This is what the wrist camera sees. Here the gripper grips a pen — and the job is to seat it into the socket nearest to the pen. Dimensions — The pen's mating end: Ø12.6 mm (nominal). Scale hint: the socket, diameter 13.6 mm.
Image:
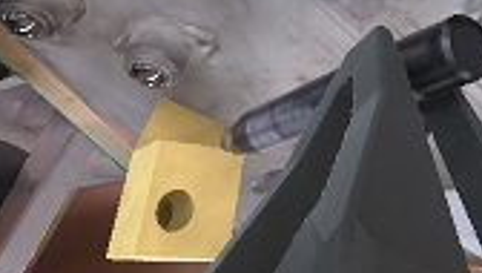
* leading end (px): [222, 145]
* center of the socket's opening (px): [175, 210]
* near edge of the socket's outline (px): [155, 216]
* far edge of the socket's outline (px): [193, 203]
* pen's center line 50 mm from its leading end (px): [281, 121]
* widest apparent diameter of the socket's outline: 44 px
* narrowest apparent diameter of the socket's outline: 36 px
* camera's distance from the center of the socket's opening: 26.0 cm
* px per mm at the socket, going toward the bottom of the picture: 3.0
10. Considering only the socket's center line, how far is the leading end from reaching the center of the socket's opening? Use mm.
Hard to tell at this size: about 8 to 35 mm. A closer look would help.
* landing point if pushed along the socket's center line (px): [206, 151]
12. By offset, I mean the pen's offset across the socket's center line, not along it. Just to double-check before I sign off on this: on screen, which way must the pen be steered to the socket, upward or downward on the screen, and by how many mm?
Downward, 16.3 mm
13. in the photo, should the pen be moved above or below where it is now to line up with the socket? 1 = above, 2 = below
2
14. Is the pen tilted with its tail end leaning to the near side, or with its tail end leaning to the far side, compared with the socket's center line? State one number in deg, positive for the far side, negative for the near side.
0
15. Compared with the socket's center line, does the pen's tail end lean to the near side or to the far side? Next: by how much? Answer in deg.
0°
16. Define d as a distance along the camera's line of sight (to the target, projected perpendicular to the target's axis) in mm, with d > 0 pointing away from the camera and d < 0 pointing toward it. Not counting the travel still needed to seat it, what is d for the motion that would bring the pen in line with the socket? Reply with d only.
-14.6
